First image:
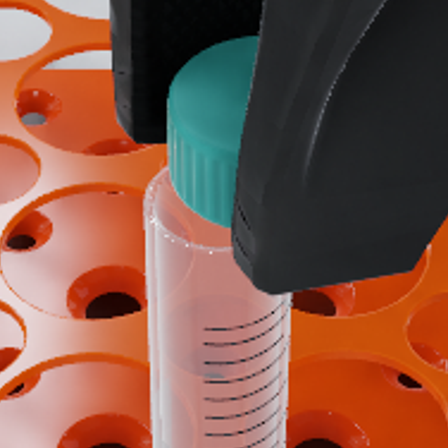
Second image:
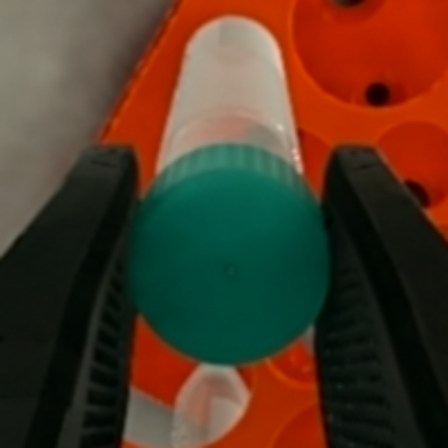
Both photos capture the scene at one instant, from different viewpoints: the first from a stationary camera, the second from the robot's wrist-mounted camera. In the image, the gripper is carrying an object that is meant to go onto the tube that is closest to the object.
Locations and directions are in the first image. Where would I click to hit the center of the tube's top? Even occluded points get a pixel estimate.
(219, 200)
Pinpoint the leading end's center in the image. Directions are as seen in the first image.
(265, 166)
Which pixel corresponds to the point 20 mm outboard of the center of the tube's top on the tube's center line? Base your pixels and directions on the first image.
(221, 58)
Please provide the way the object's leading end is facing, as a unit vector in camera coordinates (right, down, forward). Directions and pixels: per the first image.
[-0.04, 0.74, 0.68]
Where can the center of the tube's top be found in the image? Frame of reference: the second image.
(229, 177)
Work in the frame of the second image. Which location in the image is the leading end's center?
(230, 235)
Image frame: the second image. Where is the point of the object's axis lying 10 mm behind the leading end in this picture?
(229, 268)
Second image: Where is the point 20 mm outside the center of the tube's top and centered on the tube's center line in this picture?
(226, 245)
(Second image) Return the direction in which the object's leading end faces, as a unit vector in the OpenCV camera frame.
[-0.01, -0.07, 1.00]
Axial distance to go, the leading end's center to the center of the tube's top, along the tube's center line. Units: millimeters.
2 mm
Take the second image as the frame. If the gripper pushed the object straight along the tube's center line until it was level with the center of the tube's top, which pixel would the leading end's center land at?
(230, 227)
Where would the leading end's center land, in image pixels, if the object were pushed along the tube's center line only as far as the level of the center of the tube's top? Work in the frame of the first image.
(265, 182)
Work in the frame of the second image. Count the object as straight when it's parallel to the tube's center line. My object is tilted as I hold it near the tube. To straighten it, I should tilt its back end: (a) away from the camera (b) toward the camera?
a
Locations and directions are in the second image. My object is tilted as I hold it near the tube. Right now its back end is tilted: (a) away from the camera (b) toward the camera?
b
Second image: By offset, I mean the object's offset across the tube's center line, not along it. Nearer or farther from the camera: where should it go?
nearer
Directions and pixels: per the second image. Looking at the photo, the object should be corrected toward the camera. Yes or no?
Yes
